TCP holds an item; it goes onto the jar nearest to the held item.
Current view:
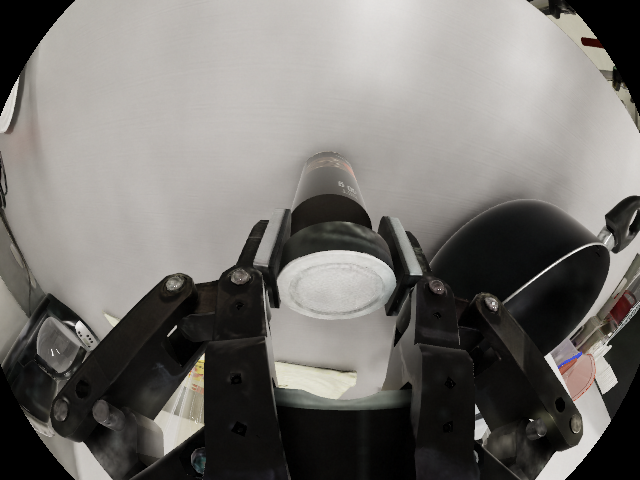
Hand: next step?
Tilt the item's tail end 11° closer to the camera, pivoting on its leading end. Shift the item 2.0 mm left and 3.6 mm farther from the camera. Then push it straight on.
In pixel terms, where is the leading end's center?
(335, 263)
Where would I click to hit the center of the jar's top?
(329, 234)
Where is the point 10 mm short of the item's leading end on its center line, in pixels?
(336, 286)
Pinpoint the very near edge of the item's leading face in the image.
(334, 221)
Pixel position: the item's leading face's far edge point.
(336, 293)
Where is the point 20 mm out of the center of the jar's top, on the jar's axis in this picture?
(330, 260)
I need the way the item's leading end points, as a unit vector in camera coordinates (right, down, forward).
[0.02, -0.71, 0.71]
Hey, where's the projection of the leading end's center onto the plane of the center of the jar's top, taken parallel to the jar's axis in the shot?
(333, 227)
